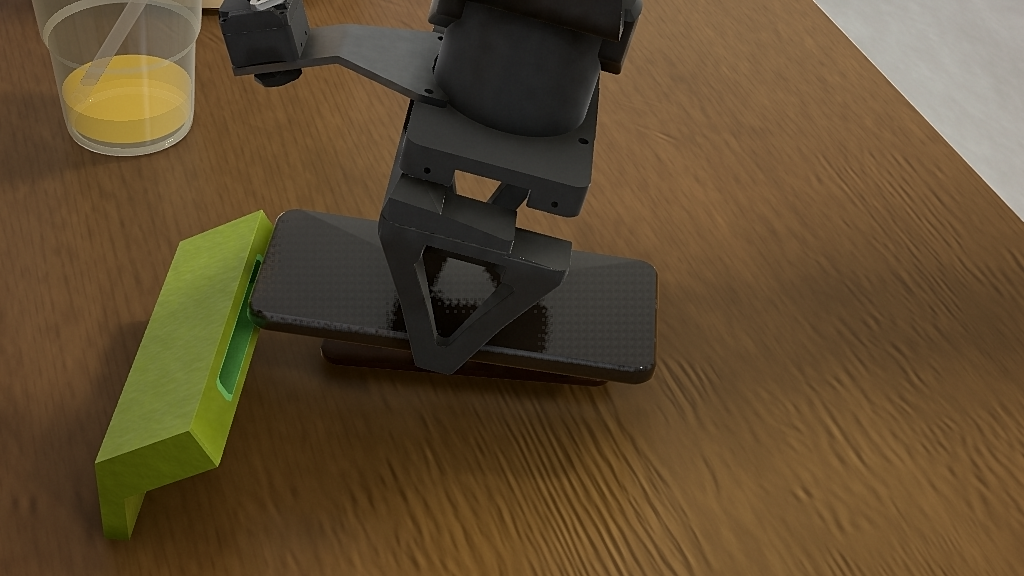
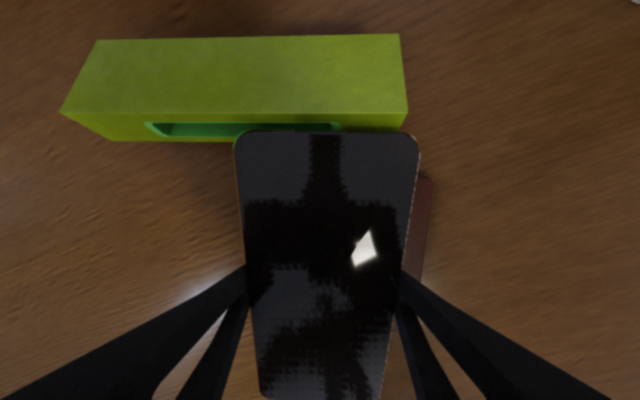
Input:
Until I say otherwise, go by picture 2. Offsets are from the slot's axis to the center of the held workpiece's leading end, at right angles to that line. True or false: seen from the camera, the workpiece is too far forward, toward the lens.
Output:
True

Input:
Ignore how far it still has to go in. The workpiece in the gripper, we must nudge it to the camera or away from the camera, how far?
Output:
Away from the camera, 12 mm.

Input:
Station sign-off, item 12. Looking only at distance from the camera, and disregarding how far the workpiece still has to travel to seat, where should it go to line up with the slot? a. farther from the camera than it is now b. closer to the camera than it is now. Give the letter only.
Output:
a

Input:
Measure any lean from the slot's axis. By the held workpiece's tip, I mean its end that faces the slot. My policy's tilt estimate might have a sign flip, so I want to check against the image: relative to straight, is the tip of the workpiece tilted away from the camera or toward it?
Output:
The tip is tilted toward the camera.

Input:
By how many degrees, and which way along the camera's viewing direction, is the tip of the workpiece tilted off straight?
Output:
33° toward the camera

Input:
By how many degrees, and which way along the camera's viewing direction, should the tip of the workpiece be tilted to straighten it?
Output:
33° away from the camera

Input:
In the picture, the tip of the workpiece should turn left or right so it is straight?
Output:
right

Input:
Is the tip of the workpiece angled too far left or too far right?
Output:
Too far left

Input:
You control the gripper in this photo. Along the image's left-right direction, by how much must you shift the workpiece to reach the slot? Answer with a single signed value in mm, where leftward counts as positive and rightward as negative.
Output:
+32 mm

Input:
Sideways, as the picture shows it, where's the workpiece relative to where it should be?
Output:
Too far right

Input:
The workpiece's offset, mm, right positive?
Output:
32 mm
